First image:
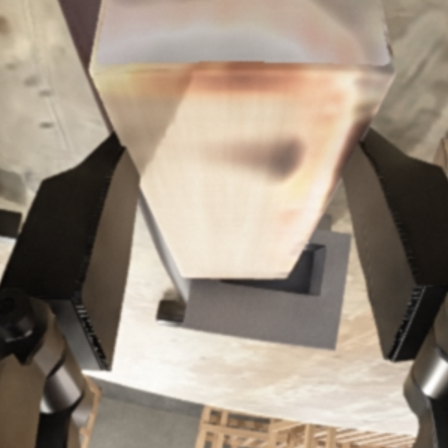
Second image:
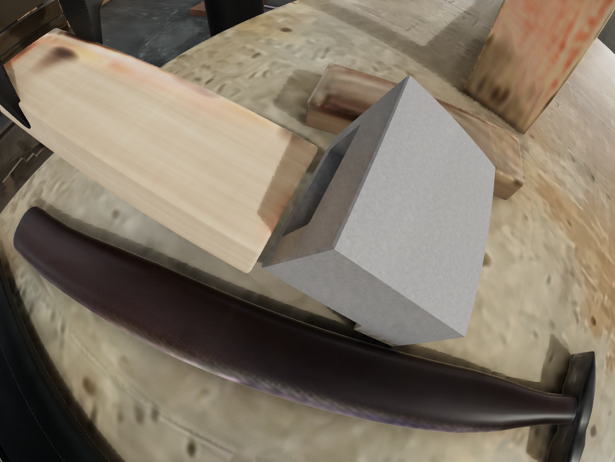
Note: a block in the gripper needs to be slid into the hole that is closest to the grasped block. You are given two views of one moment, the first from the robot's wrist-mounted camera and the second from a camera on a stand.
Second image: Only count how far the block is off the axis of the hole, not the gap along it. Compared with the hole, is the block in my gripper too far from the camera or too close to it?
It's too close to the camera.
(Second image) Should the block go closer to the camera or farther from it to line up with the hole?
Farther
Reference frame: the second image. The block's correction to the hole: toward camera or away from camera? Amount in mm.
Away from camera, 7.2 mm.
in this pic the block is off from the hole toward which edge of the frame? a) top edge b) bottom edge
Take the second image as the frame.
b
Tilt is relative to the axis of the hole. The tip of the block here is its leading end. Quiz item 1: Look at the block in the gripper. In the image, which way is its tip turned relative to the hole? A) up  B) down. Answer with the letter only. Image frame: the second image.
A
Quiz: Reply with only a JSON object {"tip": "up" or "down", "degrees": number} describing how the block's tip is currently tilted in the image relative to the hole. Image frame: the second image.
{"tip": "up", "degrees": 5}
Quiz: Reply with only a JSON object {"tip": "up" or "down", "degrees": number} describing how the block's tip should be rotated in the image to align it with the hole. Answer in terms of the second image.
{"tip": "down", "degrees": 5}
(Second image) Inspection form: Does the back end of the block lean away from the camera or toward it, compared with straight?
The back end leans 8° away from the camera.
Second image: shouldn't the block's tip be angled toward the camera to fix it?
no
